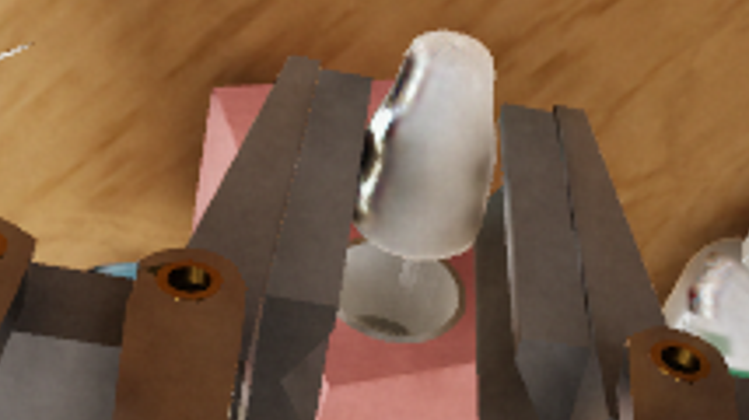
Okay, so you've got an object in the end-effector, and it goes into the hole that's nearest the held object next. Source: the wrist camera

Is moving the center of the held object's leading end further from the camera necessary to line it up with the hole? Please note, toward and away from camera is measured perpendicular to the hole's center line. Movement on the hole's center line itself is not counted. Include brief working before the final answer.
Leading end at (412, 224), hole at (394, 286)
Gap along the axis ≈ 16.5 mm
Pushed straight in, it lands at (389, 301)
Its miss has a component of 15.0 px nearer to the camera
Scale that way ≈ 4.58 px/mm
Offset = 15.0 / 4.58 = 3.3 mm
Final answer: yes
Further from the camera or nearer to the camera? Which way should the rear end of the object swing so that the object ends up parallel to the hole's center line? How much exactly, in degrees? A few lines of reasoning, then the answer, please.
If it were straight, the object would be seen about 48° from end-on
It's seen about 55° from end-on
Its rear end leans 55 - 48 = 7° further from the camera, so its leading end points nearer to the camera
Final answer: 7° nearer
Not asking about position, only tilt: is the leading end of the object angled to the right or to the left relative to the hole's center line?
right
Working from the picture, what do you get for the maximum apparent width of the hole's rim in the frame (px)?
131
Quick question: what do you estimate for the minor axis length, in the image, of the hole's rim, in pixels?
92
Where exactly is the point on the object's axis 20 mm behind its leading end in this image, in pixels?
(441, 110)
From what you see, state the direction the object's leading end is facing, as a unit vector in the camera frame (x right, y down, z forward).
[-0.24, 0.83, 0.50]
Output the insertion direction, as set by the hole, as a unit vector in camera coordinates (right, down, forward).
[-0.25, 0.76, 0.59]
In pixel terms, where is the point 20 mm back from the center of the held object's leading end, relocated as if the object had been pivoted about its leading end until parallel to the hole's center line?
(443, 119)
